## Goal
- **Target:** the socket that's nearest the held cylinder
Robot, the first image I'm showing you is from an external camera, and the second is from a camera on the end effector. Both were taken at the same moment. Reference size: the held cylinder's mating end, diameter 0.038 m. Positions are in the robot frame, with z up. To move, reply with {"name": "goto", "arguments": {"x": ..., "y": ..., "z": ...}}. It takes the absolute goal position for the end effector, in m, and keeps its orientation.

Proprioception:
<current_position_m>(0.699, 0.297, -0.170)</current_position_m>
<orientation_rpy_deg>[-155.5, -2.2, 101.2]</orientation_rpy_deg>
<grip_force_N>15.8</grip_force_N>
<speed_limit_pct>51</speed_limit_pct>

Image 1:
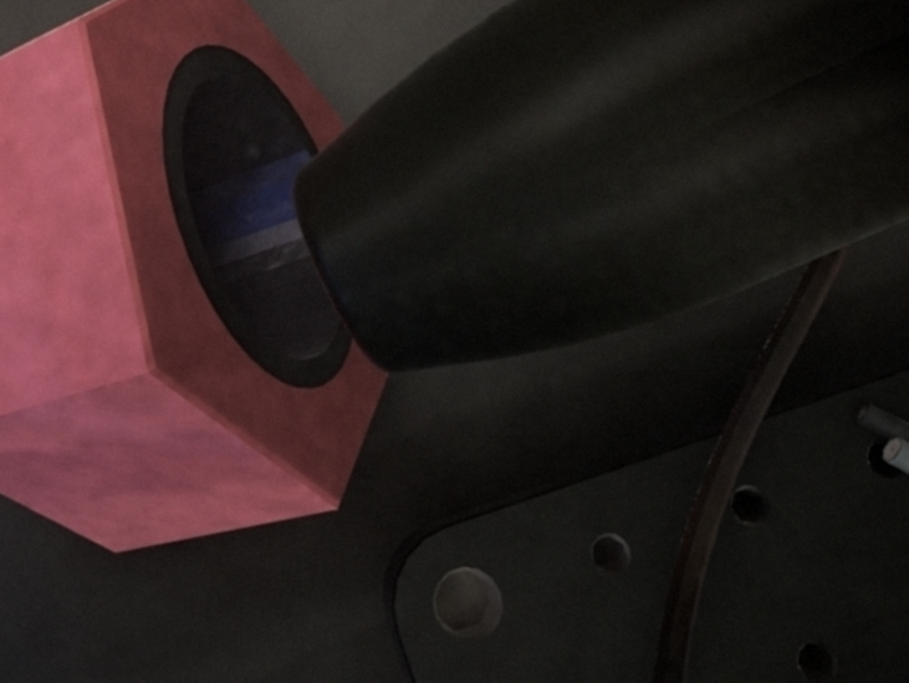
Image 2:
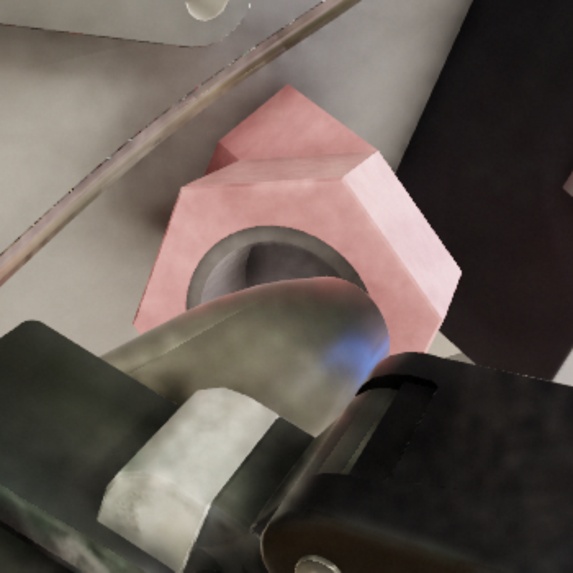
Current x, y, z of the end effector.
(0.699, 0.297, -0.170)
